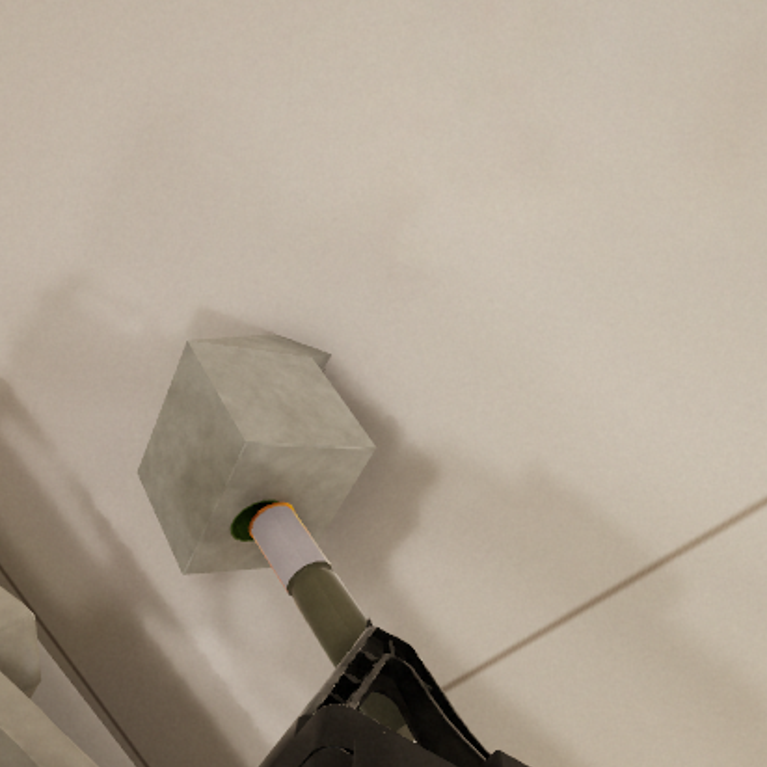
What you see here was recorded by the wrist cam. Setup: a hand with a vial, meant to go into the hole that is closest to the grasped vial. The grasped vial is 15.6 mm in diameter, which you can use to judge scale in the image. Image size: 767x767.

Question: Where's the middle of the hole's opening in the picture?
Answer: (258, 521)
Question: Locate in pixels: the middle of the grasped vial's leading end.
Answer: (271, 521)
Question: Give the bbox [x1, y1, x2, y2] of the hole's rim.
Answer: [232, 501, 283, 540]
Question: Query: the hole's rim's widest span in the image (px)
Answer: 56 px
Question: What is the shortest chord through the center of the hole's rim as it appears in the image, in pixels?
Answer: 32 px
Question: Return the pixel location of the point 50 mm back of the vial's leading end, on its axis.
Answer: (350, 642)
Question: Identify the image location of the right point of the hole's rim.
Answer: (283, 507)
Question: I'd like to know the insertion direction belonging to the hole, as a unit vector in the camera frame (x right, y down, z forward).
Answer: [-0.45, -0.72, 0.53]
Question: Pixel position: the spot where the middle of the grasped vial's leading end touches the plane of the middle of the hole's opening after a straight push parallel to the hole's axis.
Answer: (269, 517)
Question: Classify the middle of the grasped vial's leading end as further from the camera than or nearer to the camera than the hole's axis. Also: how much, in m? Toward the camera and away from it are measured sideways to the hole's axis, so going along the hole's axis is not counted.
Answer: further, 0.0013 m
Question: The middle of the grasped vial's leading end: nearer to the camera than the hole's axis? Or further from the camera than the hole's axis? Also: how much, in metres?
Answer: further, 0.0013 m
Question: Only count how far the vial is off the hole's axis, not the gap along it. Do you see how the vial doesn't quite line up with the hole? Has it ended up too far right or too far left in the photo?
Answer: It's ended up too far right.
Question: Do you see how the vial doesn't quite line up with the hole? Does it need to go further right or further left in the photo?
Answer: It needs to go further left.
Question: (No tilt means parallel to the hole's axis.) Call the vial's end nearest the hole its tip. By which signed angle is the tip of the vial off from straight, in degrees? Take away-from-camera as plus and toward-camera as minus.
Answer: +4.0°
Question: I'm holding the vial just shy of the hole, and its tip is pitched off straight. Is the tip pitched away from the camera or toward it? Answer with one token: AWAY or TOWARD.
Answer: AWAY
